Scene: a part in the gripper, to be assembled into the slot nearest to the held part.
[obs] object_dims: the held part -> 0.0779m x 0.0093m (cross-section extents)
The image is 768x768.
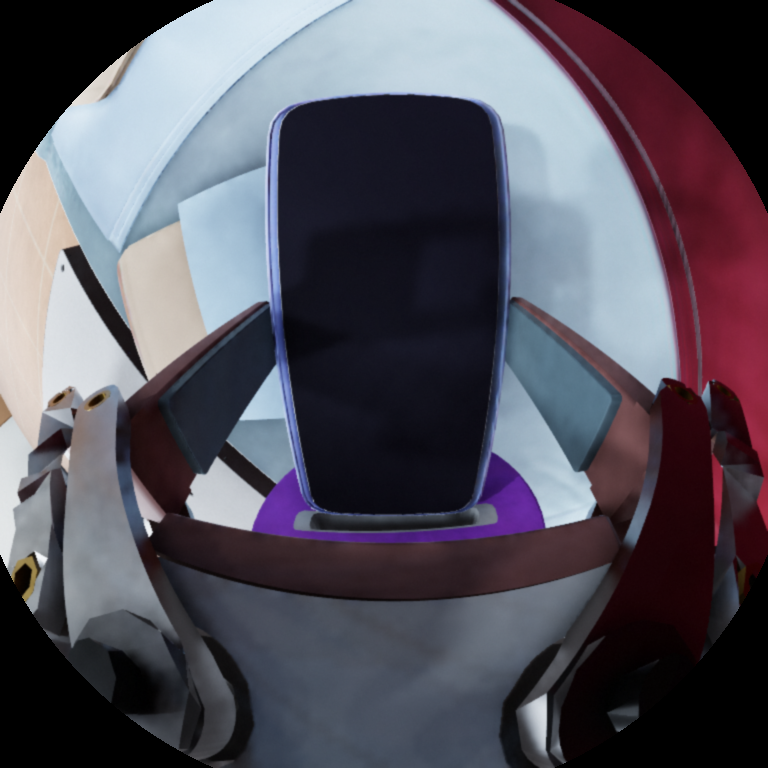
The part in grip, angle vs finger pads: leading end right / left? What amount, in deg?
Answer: 0°
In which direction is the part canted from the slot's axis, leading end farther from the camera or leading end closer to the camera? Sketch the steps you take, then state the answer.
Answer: If it were straight, the part would be seen about 37° from end-on
It's seen about 44° from end-on
Its rear end leans 44 - 37 = 7° farther from the camera, so its leading end points closer to the camera
Final answer: closer
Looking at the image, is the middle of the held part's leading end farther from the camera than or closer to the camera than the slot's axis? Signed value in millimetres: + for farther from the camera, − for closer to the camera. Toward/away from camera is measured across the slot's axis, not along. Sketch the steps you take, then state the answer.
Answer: Leading end at (392, 510), slot at (393, 521)
Gap along the axis ≈ 5.4 mm
Pushed straight in, it lands at (393, 517)
Its miss has a component of 3.8 px farther from the camera
Scale that way ≈ 1.74 px/mm
Offset = 3.8 / 1.74 = 2.2 mm
Final answer: 2.2
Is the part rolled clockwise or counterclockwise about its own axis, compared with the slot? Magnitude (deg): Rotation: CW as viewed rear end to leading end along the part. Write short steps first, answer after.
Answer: Across its leading end, its midline runs from (320, 508) to (464, 508)
Matched to the slot, that would run from (320, 507) to (464, 509)
So it's rolled about 1° counterclockwise
Final answer: counterclockwise, 1°
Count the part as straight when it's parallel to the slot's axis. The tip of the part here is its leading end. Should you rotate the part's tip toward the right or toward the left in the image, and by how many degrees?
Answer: Toward the right, 6°
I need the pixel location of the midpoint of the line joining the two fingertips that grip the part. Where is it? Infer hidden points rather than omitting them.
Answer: (390, 312)
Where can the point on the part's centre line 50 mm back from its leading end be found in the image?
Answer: (391, 411)
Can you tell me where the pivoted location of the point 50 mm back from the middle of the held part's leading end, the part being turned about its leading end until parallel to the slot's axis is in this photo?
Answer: (378, 421)
